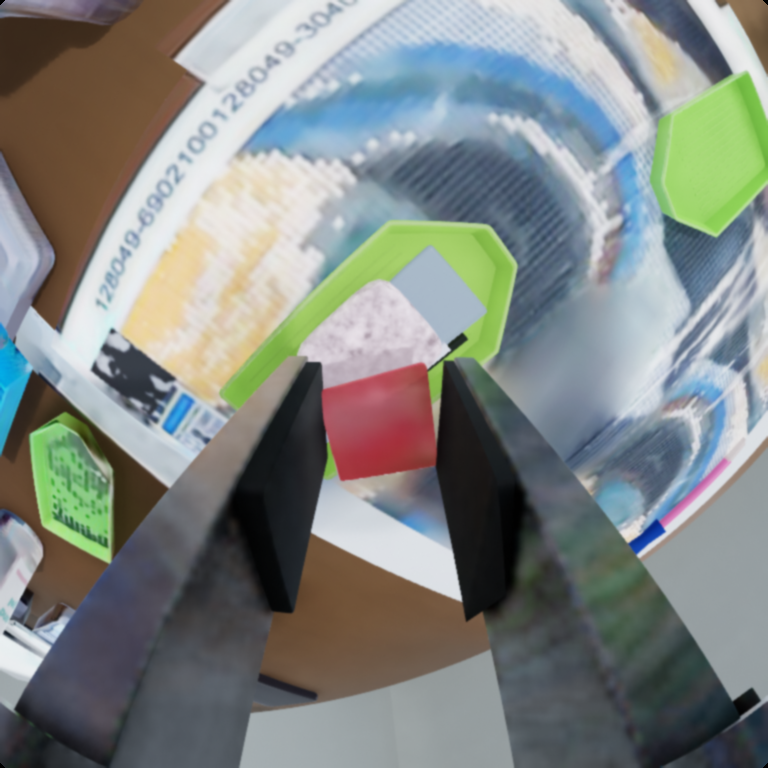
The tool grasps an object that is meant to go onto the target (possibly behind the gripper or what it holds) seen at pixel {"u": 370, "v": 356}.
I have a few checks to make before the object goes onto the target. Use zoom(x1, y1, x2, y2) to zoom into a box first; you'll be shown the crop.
zoom(260, 260, 540, 540)
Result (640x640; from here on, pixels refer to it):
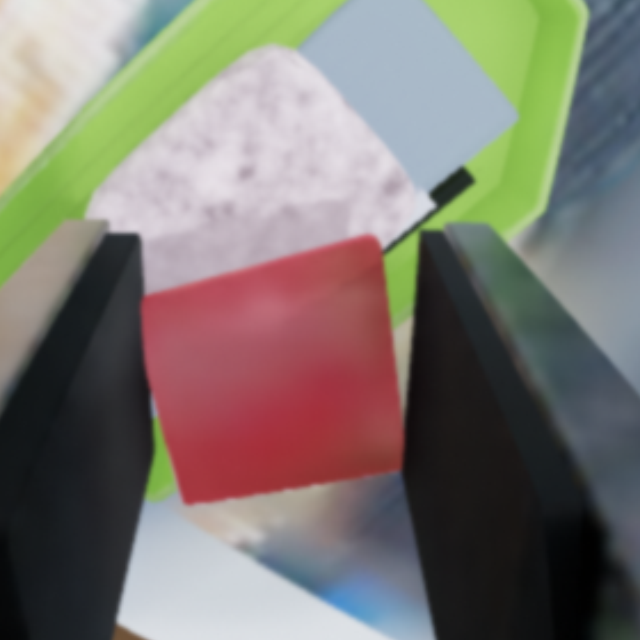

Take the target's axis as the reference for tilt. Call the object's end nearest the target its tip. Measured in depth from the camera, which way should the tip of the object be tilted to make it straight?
Toward the camera

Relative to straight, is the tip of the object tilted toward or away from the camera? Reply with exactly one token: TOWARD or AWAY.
AWAY

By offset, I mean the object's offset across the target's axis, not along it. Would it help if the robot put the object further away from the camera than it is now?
No

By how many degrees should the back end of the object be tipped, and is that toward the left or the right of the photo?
4°, toward the right.

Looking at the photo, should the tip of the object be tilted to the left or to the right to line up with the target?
To the left.
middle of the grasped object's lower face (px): (273, 374)
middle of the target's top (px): (252, 221)
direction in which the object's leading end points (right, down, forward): [-0.01, -0.39, 0.92]

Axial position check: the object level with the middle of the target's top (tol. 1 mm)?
no
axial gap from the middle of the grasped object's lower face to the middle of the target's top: 30.6 mm
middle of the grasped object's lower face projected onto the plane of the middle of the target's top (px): (254, 237)
